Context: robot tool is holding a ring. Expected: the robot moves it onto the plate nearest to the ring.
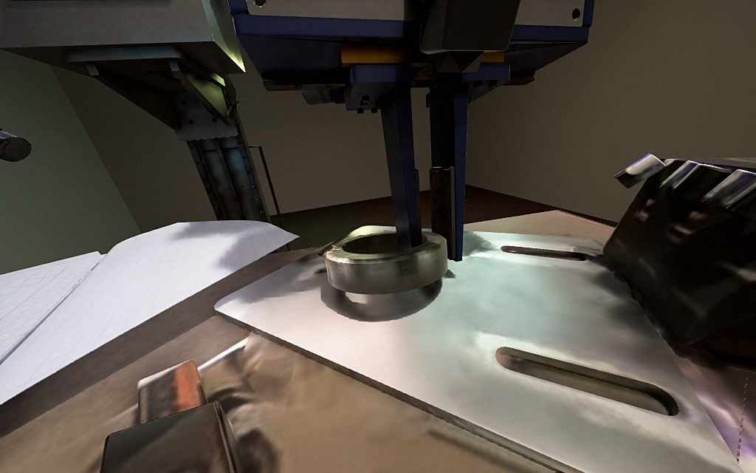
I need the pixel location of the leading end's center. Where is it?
(387, 268)
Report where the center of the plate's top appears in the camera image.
(427, 271)
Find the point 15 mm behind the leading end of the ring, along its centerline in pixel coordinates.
(384, 243)
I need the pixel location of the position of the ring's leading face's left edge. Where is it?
(330, 272)
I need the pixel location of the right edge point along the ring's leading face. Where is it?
(447, 263)
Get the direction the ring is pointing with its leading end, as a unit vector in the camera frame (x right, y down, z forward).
[0.11, 0.98, 0.19]
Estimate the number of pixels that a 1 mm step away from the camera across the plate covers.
0.9
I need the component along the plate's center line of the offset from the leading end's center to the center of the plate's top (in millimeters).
8.7 mm
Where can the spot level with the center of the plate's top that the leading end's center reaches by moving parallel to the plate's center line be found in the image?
(388, 280)
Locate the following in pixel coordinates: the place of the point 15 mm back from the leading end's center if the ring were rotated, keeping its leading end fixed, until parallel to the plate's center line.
(384, 244)
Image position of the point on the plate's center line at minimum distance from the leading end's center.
(426, 258)
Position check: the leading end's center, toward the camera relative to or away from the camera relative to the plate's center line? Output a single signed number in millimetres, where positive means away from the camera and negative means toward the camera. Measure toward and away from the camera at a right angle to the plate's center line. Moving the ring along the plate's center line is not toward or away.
-8.6
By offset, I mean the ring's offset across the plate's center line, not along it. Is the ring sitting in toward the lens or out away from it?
in
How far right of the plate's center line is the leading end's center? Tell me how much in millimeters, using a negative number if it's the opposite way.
-23.7
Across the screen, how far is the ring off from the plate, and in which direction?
23.7 mm to the left
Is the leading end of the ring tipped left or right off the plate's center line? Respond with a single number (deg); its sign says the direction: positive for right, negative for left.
+2
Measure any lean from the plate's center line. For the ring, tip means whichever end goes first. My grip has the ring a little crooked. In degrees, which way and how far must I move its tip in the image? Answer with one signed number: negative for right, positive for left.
2°
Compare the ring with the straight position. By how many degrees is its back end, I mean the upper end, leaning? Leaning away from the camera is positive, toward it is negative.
+12°
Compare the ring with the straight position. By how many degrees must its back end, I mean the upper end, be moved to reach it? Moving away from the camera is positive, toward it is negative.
-12°
